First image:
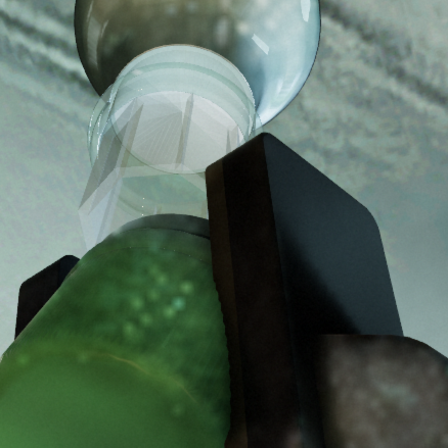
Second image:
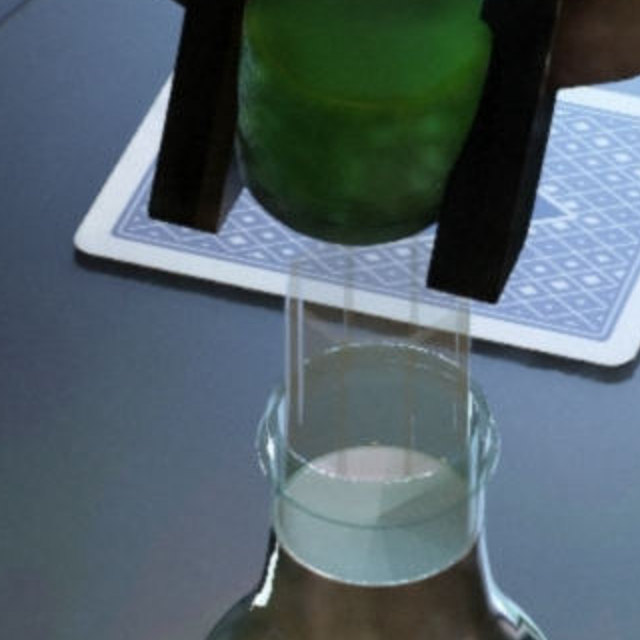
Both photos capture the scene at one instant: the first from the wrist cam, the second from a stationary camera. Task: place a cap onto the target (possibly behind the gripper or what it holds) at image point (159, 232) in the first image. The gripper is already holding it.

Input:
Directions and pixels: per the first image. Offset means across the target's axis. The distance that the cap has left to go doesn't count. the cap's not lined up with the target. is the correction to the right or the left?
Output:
to the left
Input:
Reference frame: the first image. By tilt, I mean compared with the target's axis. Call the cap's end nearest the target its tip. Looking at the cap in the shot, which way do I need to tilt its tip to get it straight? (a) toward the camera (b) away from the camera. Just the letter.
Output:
a
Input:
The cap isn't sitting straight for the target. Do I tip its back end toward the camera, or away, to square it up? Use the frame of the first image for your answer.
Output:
Away
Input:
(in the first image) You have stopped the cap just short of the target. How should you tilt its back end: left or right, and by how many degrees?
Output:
Right, 15°
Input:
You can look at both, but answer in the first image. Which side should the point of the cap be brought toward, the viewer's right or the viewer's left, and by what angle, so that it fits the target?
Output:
The viewer's left, 15°
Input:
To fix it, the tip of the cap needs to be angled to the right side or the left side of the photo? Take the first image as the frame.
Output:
It needs to be angled to the left side.
